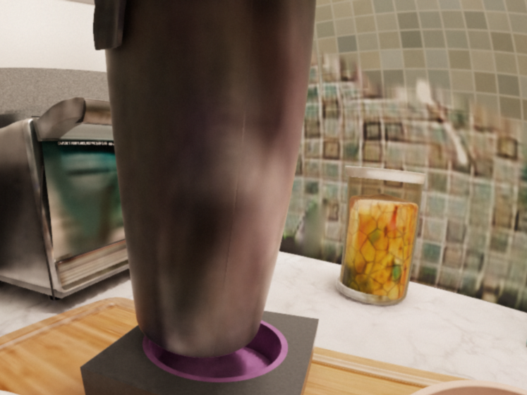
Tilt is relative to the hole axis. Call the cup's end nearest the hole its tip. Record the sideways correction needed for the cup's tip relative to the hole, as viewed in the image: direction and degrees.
Right, 4°

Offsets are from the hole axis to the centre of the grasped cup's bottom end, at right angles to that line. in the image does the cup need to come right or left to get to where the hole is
right

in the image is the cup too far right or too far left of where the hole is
too far left

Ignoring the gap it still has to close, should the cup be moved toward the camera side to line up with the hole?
Yes

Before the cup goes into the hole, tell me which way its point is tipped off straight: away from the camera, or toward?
Away

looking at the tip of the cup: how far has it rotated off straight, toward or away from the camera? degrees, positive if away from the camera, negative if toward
+14°

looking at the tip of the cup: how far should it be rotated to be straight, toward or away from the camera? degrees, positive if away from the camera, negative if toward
-14°
